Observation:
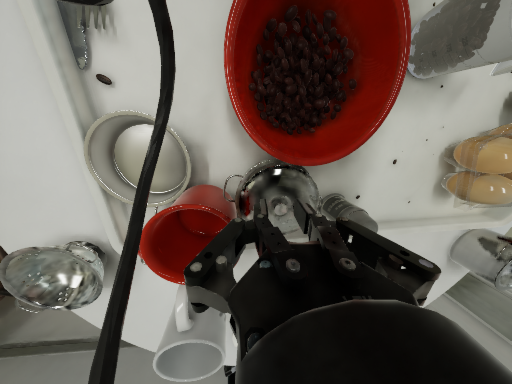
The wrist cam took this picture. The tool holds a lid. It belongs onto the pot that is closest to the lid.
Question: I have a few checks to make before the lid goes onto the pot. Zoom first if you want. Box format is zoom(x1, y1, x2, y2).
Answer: zoom(190, 110, 340, 260)
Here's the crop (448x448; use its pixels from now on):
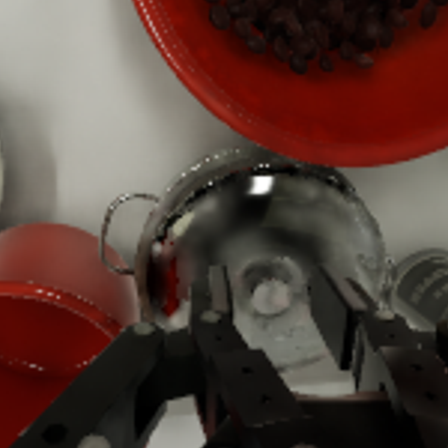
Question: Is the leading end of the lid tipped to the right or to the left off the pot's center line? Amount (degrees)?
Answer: 6° right
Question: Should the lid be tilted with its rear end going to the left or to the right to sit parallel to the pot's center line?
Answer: right
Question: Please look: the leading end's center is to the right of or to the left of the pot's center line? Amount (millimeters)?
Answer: 1.5 mm right
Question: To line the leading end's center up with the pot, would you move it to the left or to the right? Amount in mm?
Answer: 1.5 mm left
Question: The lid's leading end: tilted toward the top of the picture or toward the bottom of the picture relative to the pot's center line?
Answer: up
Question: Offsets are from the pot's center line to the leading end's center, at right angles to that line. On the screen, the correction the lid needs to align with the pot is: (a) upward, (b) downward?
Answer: (a) upward
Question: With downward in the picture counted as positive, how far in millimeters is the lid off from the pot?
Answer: +2.1 mm
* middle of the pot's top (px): (258, 269)
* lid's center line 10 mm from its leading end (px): (271, 294)
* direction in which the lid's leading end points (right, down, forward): [-0.04, -0.43, 0.90]
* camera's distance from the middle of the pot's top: 18.5 cm
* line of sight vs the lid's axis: 32°
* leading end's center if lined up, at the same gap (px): (263, 276)
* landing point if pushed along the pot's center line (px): (261, 274)
